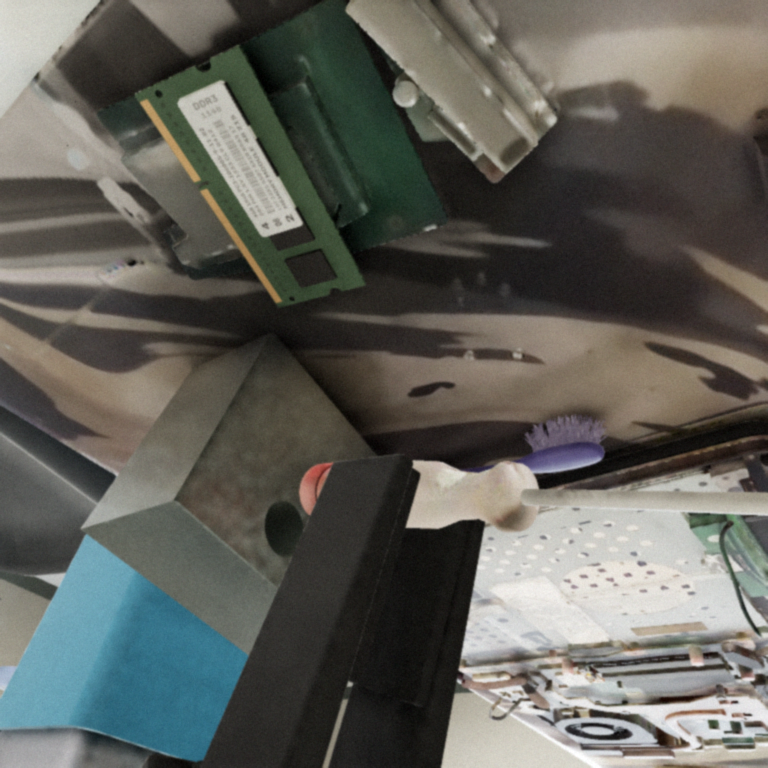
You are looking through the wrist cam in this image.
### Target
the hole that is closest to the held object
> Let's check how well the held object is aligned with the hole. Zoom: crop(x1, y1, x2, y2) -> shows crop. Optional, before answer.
crop(170, 300, 540, 670)
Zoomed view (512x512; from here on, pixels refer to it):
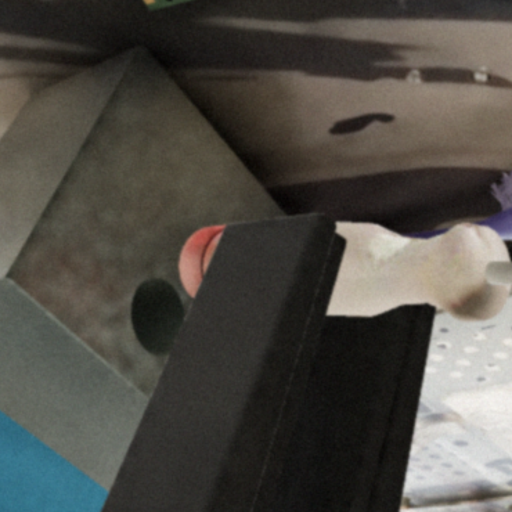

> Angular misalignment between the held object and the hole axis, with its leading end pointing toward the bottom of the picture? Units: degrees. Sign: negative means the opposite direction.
-9

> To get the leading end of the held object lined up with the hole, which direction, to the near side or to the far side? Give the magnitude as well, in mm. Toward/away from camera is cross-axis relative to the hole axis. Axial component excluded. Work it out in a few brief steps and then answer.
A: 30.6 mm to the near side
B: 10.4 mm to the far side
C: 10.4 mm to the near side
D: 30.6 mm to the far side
Leading end at [207, 264], hole at [159, 316]
Gap along the axis ≈ 24.5 mm
Pushed straight in, it lands at [118, 288]
Its miss has a component of 34.1 px to the near side
Scale that way ≈ 3.28 px/mm
Offset = 34.1 / 3.28 = 10.4 mm
Answer: B

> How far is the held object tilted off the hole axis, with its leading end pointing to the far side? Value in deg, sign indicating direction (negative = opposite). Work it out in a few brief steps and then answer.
If it were straight, the held object would be seen about 52° from end-on
It's seen about 33° from end-on
Its rear end leans 52 - 33 = 19° to the near side, so its leading end points to the far side
Answer: 19
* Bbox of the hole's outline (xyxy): [131, 277, 185, 356]
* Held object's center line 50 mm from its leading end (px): [390, 269]
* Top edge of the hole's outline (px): [150, 277]
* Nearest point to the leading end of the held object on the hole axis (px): [247, 295]
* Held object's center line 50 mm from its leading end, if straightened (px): [439, 202]
